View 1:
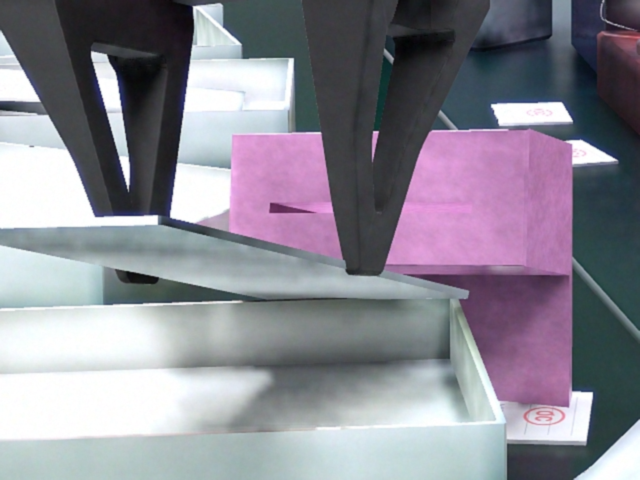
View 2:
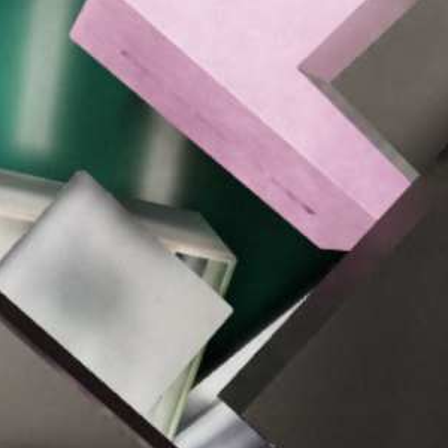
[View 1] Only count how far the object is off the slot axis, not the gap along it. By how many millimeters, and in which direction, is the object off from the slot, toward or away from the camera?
14.6 mm toward the camera
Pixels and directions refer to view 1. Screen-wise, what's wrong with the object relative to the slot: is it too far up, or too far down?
It's too far down on the screen.
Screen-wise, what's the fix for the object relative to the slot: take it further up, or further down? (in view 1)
Take it further up on the screen.
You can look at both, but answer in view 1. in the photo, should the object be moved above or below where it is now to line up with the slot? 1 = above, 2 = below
1
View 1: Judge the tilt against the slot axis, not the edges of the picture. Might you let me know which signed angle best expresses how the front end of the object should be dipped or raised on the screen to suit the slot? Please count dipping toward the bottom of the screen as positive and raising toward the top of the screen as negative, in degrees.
-1.7°
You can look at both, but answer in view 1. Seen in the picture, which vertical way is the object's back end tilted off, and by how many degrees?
Up, 1.7°
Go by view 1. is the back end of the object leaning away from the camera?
yes
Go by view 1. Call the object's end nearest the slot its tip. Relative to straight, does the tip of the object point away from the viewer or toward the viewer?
toward
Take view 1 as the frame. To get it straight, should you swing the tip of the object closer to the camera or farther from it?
farther
